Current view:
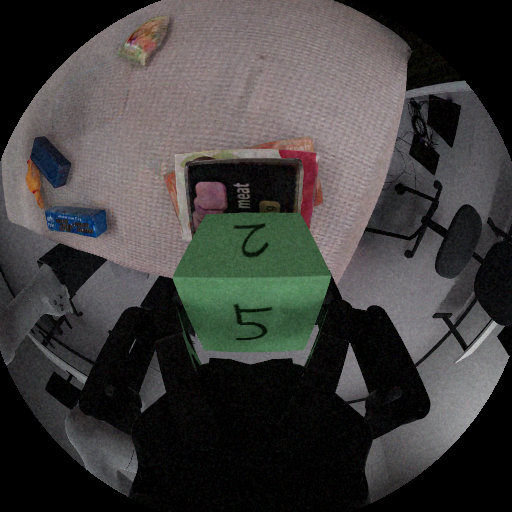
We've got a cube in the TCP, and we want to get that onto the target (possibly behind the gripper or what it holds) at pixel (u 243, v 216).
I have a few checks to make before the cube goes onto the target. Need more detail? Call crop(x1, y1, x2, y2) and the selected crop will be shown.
crop(130, 90, 390, 350)
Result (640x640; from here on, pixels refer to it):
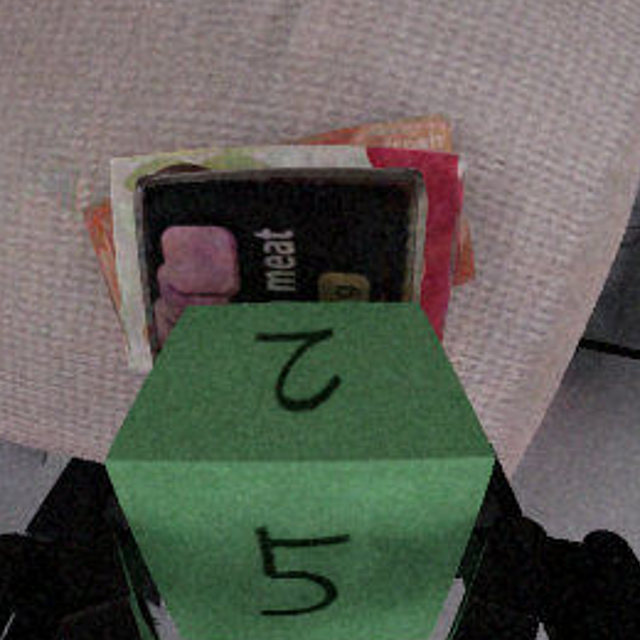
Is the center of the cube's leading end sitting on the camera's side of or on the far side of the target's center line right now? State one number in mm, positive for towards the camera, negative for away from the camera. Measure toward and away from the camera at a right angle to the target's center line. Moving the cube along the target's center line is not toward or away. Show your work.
Leading end at (304, 399), target at (278, 311)
Gap along the axis ≈ 6.3 mm
Pushed straight on, it lands at (305, 390)
Its miss has a component of 76.1 px away from the camera
Scale that way ≈ 2.8 px/mm
Offset = 76.1 / 2.8 = 27.2 mm
Final answer: -27.2
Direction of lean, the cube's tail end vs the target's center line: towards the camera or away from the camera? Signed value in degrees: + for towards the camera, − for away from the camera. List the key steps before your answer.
If it were straight, the cube would be seen about 29° from end-on
It's seen about 34° from end-on
Its tail end leans 34 - 29 = 5° away from the camera, so its leading end points towards the camera
Final answer: -5
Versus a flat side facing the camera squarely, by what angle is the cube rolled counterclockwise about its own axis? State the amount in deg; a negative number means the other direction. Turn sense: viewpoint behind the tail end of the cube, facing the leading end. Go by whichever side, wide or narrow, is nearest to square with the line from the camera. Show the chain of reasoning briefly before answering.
Across its leading end, its midline runs from (201, 401) to (408, 398)
Square to the camera, that would run from (201, 398) to (408, 401)
So it's rolled about 2° counterclockwise
Final answer: +2
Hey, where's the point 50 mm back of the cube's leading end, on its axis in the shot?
(303, 514)
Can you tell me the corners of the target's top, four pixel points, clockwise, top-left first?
(130, 197), (427, 190), (408, 417), (161, 416)
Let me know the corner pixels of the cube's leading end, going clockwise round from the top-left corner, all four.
(186, 305), (419, 301), (398, 474), (215, 476)
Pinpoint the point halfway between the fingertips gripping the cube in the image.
(303, 443)
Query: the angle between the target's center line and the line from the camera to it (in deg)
19 deg
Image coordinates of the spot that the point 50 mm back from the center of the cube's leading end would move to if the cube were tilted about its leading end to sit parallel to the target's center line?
(300, 502)
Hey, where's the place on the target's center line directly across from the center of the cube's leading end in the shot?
(276, 317)
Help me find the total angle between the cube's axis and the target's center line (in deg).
5 deg
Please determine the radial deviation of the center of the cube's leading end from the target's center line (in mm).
29.5 mm
